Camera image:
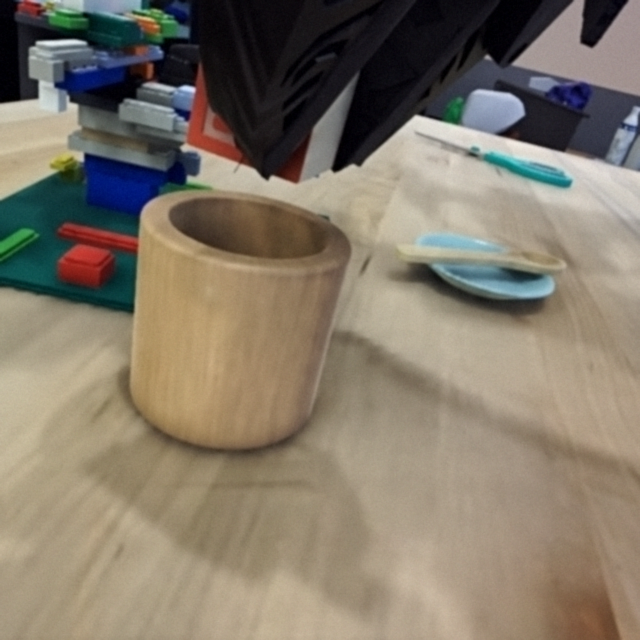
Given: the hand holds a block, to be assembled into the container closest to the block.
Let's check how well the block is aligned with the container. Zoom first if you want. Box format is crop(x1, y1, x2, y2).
crop(120, 80, 440, 400)
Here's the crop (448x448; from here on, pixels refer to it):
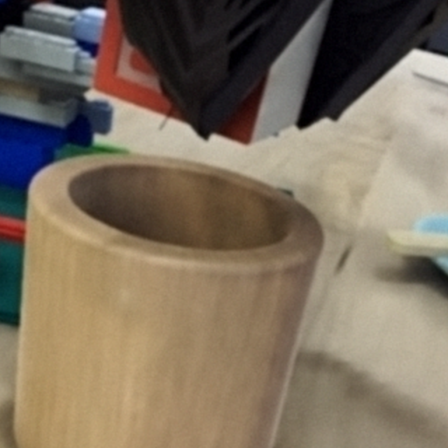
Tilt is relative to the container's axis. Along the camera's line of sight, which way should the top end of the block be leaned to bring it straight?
Toward the camera
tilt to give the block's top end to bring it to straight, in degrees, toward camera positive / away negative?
+2°
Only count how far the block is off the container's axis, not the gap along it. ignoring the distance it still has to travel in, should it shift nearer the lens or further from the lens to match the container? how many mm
further from the lens, 3.8 mm
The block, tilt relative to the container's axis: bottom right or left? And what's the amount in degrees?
4 degrees left
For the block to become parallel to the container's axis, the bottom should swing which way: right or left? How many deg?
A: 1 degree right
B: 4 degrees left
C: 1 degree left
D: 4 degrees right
D
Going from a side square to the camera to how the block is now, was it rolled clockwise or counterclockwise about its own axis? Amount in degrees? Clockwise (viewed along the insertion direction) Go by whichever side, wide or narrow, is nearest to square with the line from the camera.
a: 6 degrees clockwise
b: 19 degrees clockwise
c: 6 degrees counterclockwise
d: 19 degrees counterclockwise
b
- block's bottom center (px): x=202, y=108
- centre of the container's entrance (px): x=183, y=201
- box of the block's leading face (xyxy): [91, 78, 296, 146]
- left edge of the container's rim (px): x=69, y=180
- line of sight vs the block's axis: 78 degrees
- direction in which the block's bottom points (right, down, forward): [-0.28, 0.86, 0.43]
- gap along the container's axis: 19.6 mm
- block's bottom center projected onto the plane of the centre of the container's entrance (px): x=186, y=208
